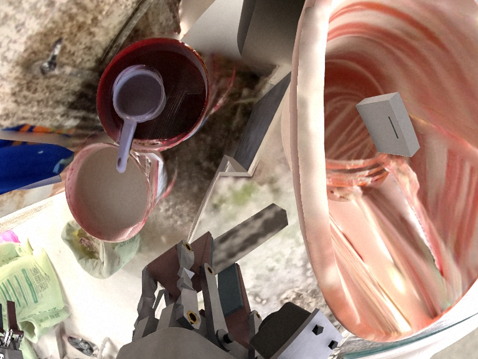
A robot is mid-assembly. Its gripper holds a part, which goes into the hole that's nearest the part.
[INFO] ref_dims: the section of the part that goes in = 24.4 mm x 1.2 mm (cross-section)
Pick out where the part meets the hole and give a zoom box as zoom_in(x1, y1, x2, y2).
zoom_in(170, 10, 450, 290)
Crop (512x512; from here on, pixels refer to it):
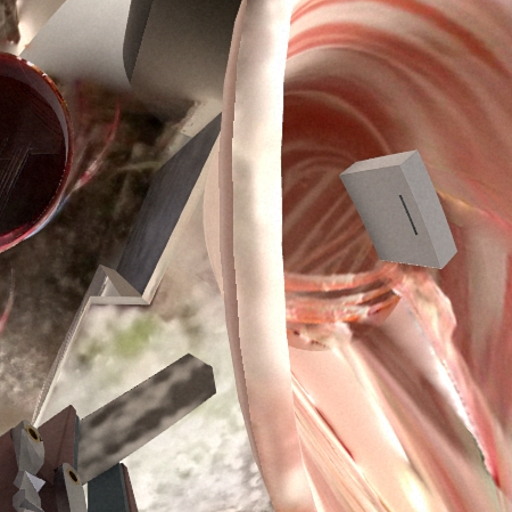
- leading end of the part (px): (212, 366)
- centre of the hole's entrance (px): (408, 215)
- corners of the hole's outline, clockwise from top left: (398, 195), (401, 194), (418, 235), (415, 235)
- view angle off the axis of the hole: 51°
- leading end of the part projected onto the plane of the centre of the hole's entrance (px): (403, 205)
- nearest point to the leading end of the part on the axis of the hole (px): (219, 377)
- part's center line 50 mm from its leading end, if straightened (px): (122, 431)
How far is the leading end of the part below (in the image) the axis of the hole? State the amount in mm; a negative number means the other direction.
-5.8
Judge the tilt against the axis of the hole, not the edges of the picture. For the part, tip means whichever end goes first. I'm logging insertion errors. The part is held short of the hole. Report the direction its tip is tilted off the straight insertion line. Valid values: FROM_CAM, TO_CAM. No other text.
TO_CAM
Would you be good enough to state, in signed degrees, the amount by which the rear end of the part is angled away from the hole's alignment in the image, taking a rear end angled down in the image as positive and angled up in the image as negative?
-2°
